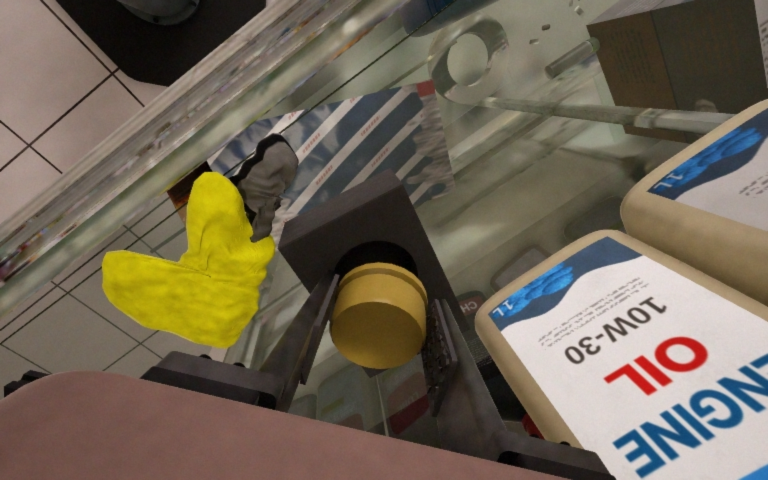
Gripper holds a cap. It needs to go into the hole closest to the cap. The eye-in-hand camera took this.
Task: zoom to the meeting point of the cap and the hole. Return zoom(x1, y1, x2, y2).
zoom(300, 200, 460, 360)
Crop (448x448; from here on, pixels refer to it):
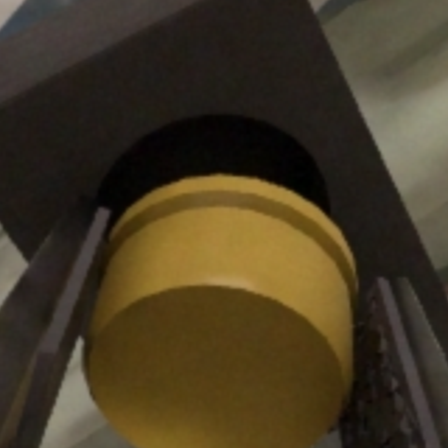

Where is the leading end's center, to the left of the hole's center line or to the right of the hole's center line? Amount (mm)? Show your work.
Leading end at (228, 282), hole at (212, 224)
Gap along the axis ≈ 20.0 mm
Pushed straight in, it lands at (213, 225)
Its miss has a component of 0.2 px right
Scale that way ≈ 5.09 px/mm
Offset = 0.2 / 5.09 = 0.0 mm
Answer: 0.0 mm

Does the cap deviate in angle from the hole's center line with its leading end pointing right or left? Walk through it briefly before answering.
Leading end at (228, 282)
20 mm back along its center line: (217, 363)
If it were straight, that would be at (246, 352)
The difference has a component of 30.7 px left
At about 6.27 px/mm, that's 30.7 / 6.27 = 4.9 mm
Its rear end leans asin(4.9 / 20) = 14° that way, so its leading end points right
Answer: Right

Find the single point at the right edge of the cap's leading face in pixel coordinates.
(356, 267)

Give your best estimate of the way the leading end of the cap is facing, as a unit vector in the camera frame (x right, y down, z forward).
[0.08, -0.49, 0.87]

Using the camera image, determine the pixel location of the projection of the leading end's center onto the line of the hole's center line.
(227, 280)
